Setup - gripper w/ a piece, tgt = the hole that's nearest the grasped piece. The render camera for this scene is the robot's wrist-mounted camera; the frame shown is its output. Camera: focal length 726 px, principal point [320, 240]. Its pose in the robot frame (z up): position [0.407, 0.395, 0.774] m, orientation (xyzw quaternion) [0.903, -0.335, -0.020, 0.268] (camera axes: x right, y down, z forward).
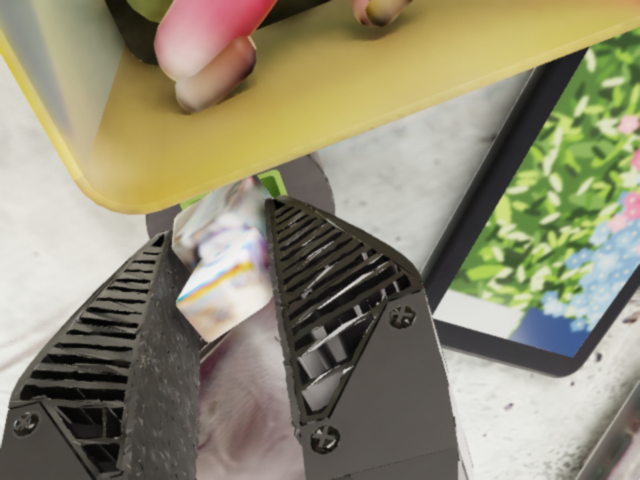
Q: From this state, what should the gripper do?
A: Swing the piece's back end 7° away from the camera, pivoting on its leading end. Twist it 14° clockwise, as seen from its back end. Shift the piece 2.4 mm right and 12.3 mm away from the camera. Then slide it straight in.
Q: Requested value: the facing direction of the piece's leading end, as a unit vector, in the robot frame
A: [-0.09, -0.09, -0.99]
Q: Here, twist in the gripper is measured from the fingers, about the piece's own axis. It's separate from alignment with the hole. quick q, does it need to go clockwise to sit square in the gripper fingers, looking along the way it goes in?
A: yes
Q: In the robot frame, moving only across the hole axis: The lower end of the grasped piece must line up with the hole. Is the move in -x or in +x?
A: -x
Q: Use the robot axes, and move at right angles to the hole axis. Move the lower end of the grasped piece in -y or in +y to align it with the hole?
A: -y
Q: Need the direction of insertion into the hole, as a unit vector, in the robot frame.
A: [0.00, 0.00, -1.00]
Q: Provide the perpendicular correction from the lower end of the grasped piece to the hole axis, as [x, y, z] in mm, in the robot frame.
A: [-5.5, -11.3, 0.0]
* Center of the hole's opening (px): [242, 219]
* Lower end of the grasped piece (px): [232, 219]
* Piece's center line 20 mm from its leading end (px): [237, 251]
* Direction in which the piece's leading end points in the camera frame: [-0.16, -0.38, 0.91]
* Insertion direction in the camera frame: [-0.14, -0.50, 0.86]
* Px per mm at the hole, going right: 3.6
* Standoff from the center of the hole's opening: 22.0 mm
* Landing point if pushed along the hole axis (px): [229, 180]
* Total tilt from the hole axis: 7°
